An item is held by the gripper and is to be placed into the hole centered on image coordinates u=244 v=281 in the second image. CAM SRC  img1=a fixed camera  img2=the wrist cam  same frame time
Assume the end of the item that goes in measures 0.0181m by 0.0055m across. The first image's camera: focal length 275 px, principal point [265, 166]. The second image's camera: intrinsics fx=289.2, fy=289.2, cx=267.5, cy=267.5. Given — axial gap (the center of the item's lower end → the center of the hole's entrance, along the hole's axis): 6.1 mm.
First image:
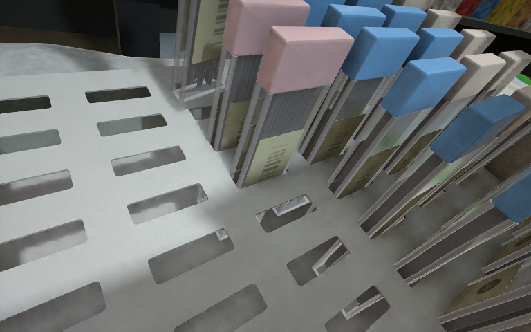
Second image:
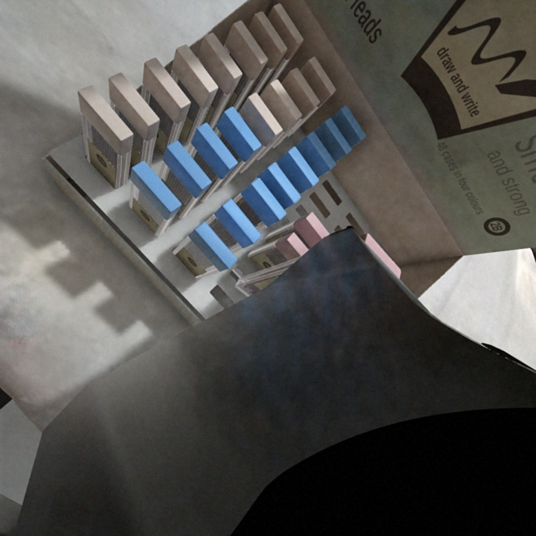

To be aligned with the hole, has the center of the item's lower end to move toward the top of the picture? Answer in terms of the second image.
Yes

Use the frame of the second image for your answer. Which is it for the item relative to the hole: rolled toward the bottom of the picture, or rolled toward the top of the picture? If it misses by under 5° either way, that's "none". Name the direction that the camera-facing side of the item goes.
Down

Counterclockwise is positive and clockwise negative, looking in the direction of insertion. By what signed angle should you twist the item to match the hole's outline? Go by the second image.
-11.8°

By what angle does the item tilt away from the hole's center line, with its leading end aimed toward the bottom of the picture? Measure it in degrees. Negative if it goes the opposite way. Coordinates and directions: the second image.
4.0

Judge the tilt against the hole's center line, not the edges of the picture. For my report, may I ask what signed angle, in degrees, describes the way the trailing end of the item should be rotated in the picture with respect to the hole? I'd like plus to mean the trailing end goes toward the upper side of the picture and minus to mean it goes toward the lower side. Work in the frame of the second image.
-4.0°

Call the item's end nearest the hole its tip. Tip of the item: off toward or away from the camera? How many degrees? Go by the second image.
Toward, 9.5°
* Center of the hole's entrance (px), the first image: [217, 110]
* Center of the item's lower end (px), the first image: [201, 90]
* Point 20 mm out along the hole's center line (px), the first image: [227, 54]
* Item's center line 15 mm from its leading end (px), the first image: [208, 50]
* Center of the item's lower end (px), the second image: [249, 293]
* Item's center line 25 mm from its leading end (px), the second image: [281, 284]
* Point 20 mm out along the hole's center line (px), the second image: [261, 278]
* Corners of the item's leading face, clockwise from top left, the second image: [238, 277], [265, 298], [260, 308], [233, 286]
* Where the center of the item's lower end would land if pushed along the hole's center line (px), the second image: [245, 293]
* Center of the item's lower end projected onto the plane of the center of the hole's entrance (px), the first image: [199, 105]

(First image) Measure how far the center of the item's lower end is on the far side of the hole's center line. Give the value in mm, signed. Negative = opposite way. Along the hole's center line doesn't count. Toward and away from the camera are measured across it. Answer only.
0.9

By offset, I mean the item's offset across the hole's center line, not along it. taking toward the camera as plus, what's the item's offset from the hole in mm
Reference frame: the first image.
-0.9 mm
